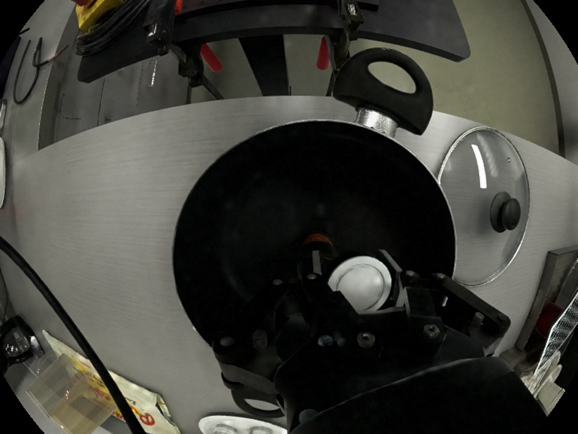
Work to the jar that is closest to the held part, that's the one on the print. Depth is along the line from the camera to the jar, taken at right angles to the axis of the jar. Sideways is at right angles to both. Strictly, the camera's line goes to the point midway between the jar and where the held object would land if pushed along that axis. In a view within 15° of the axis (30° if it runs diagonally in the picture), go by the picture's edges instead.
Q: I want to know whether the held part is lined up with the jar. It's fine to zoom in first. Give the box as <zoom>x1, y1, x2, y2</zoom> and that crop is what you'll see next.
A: <zoom>260, 160, 430, 330</zoom>
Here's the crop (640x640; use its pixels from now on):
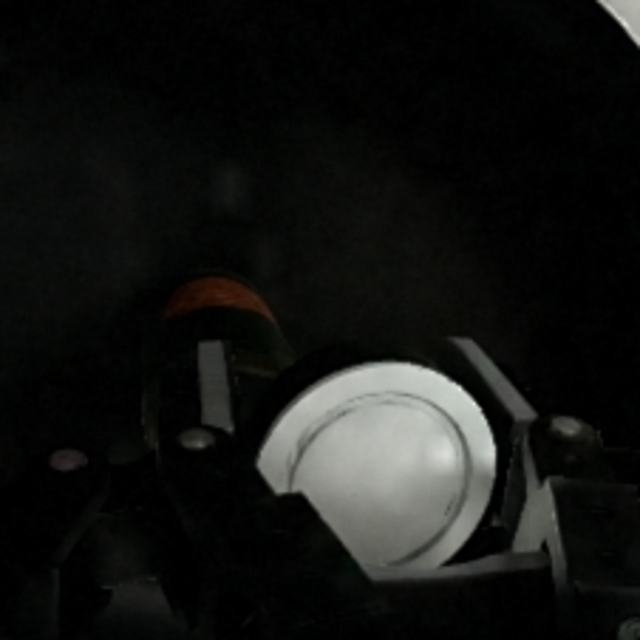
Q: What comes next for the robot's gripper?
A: Tilt the held part's back end 3 deg away from the camera, pivoting on its leading end. Move the held part 20.5 mm left and 7.1 mm away from the camera. Then slide it straight on.
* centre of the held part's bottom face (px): (356,451)
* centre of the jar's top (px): (237,444)
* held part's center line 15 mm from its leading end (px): (377,487)
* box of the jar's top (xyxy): [152, 365, 319, 517]
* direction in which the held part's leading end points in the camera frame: [0.05, -0.11, 0.99]
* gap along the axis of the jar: 35.8 mm
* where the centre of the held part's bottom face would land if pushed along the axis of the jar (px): (316,379)
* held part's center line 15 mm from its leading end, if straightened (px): (378,492)
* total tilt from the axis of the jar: 3 deg
